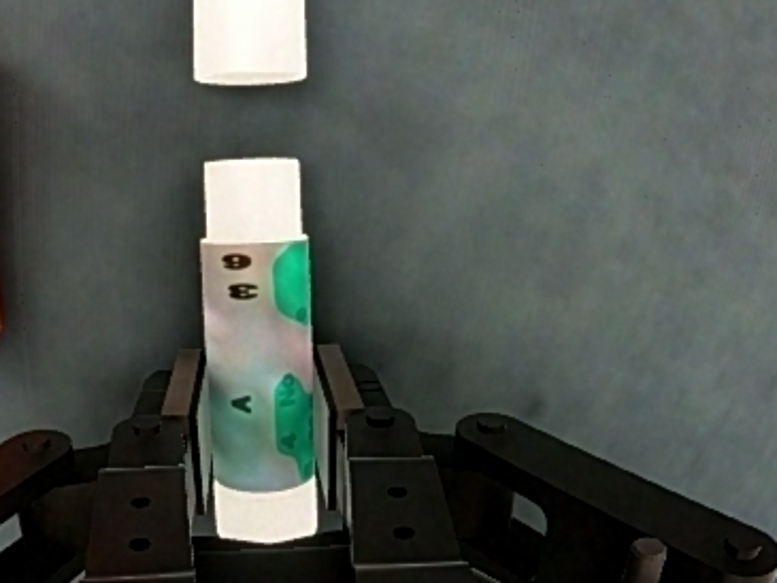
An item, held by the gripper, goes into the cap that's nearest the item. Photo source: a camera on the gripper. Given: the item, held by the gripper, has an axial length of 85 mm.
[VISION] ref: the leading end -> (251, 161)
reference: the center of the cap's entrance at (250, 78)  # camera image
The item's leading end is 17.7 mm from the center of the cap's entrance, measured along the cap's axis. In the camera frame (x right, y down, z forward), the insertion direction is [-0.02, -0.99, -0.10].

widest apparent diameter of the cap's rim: 97 px
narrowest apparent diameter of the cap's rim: 11 px
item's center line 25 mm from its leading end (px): (255, 277)
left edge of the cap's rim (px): (201, 79)
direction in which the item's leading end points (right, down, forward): [-0.04, -1.00, -0.04]
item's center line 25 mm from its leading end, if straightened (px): (254, 276)
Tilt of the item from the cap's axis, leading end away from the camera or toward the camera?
away
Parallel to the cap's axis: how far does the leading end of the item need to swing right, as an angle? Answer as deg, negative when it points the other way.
1
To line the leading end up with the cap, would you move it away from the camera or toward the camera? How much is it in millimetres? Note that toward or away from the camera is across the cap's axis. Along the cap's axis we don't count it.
Hard to tell from this view: probably between 8.0 mm toward and 8.0 mm away. I'd look again from closer, or from another side.
